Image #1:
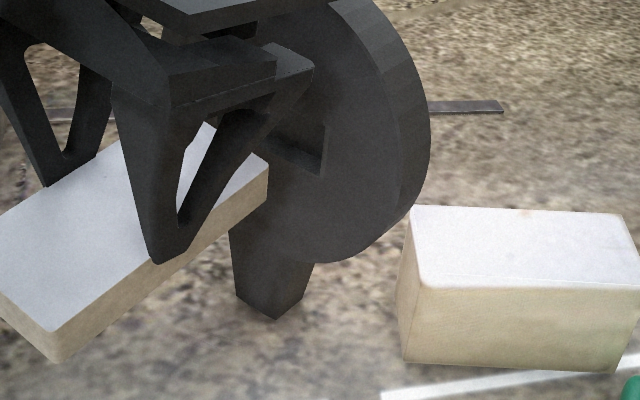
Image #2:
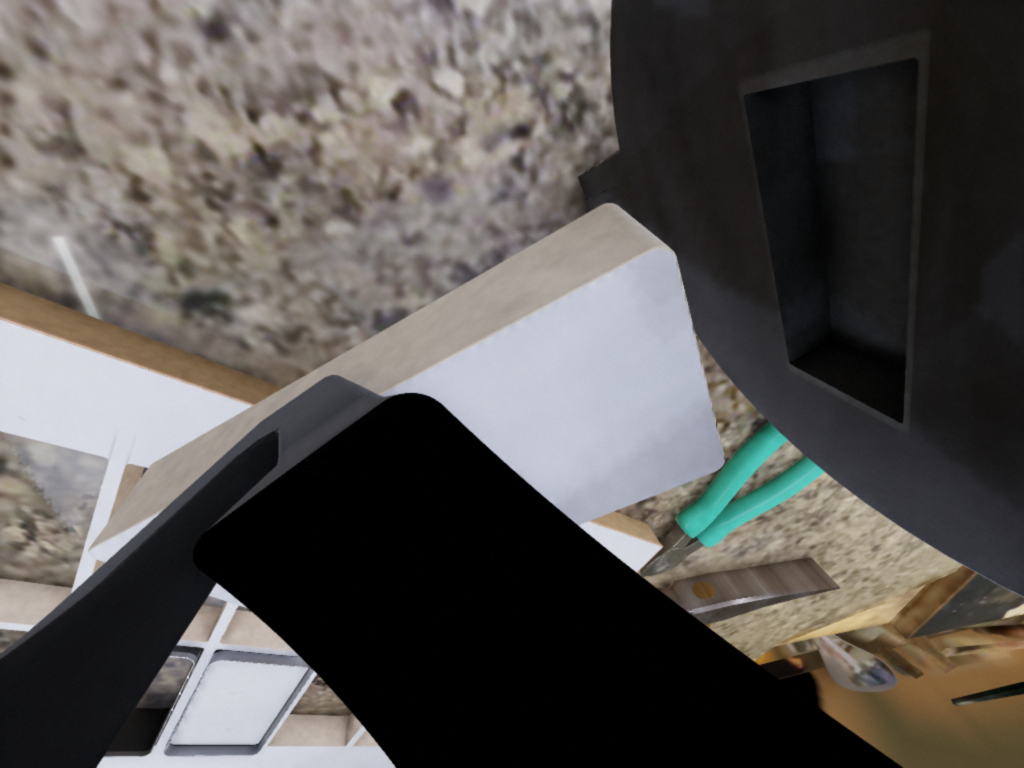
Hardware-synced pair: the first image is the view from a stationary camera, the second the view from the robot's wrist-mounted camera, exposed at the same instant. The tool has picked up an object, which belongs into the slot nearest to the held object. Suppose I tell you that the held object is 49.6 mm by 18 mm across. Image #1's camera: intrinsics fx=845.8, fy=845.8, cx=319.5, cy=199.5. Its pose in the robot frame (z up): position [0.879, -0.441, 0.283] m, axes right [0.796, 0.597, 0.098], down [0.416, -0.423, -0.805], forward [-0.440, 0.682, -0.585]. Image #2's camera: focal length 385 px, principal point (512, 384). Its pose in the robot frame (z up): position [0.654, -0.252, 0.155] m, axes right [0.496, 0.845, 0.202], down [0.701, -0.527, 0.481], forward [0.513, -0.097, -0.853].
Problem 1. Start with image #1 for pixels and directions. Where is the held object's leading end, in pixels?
(222, 149)
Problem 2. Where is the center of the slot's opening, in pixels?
(268, 125)
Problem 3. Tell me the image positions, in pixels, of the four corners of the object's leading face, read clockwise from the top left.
(176, 102), (271, 164), (268, 197), (177, 136)
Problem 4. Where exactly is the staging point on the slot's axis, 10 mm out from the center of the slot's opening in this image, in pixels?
(252, 134)
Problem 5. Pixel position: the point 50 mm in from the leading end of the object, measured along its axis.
(125, 219)
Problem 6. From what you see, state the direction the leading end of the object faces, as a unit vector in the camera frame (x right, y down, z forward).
[0.62, -0.53, 0.58]
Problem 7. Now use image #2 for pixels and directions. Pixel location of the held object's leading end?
(679, 348)
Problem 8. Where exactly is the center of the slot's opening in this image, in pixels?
(828, 270)
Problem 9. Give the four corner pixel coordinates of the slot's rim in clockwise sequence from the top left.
(743, 95), (918, 56), (903, 424), (789, 363)
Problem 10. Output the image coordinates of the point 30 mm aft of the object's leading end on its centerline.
(521, 423)
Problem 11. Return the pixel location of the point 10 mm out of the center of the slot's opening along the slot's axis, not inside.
(771, 304)
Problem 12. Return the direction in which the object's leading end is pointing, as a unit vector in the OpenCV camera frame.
[0.88, -0.43, -0.21]
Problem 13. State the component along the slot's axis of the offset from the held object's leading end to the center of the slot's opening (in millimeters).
26 mm
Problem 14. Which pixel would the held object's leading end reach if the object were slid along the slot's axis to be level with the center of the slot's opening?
(823, 261)
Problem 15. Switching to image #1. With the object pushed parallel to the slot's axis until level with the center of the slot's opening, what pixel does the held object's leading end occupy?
(265, 125)
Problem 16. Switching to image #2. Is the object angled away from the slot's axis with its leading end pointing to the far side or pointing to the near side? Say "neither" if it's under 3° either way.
Near side
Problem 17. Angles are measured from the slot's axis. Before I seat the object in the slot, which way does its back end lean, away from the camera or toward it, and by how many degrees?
Away from the camera, by 6 degrees.
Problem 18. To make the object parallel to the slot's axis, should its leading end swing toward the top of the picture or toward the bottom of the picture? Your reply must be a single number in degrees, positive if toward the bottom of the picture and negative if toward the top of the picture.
-6
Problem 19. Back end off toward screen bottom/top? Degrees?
Toward screen top, 6°
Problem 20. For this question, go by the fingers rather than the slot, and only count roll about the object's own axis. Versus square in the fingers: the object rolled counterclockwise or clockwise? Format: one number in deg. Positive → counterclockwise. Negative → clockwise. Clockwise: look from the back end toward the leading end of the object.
-5
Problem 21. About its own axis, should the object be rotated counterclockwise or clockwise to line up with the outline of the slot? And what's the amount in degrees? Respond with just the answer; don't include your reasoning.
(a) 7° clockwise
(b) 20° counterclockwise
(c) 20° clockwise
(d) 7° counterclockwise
d
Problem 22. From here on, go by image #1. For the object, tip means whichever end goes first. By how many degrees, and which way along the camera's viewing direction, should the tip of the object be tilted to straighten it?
7° away from the camera
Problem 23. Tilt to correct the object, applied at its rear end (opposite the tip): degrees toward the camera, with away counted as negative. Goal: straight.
7°
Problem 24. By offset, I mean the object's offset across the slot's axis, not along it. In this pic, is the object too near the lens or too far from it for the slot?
Too far
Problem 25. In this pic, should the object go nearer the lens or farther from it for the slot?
Nearer
